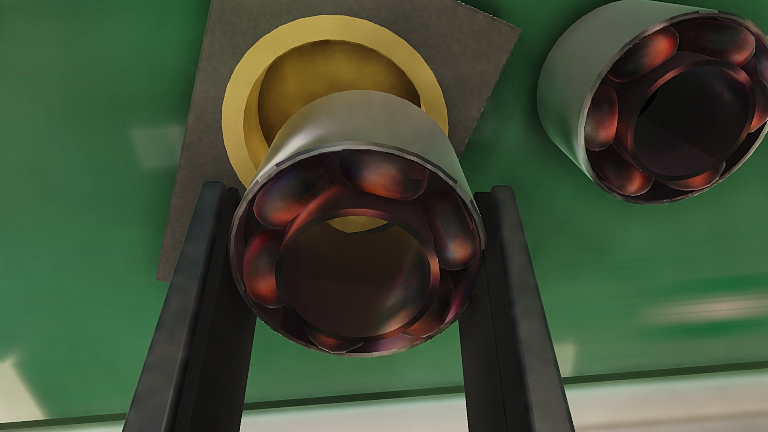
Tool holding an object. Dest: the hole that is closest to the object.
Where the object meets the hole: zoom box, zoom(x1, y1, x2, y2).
zoom(150, 0, 520, 370)
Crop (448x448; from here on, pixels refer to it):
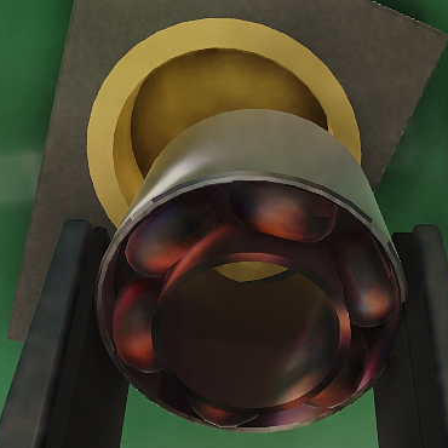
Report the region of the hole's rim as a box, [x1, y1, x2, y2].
[113, 47, 335, 262]
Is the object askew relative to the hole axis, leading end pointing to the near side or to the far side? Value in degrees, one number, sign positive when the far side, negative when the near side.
-1
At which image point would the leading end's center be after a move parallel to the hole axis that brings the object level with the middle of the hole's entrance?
x=258, y=197
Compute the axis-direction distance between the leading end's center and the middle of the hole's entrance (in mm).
14.4
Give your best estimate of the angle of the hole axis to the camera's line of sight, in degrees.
19
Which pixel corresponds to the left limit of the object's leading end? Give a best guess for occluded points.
x=139, y=211
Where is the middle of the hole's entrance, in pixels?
x=225, y=164
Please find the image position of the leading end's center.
x=257, y=225
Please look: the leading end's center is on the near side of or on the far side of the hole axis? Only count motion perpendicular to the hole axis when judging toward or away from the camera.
far side
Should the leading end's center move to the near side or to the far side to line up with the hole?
near side
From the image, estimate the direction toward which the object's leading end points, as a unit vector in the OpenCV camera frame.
[-0.02, -0.48, 0.88]
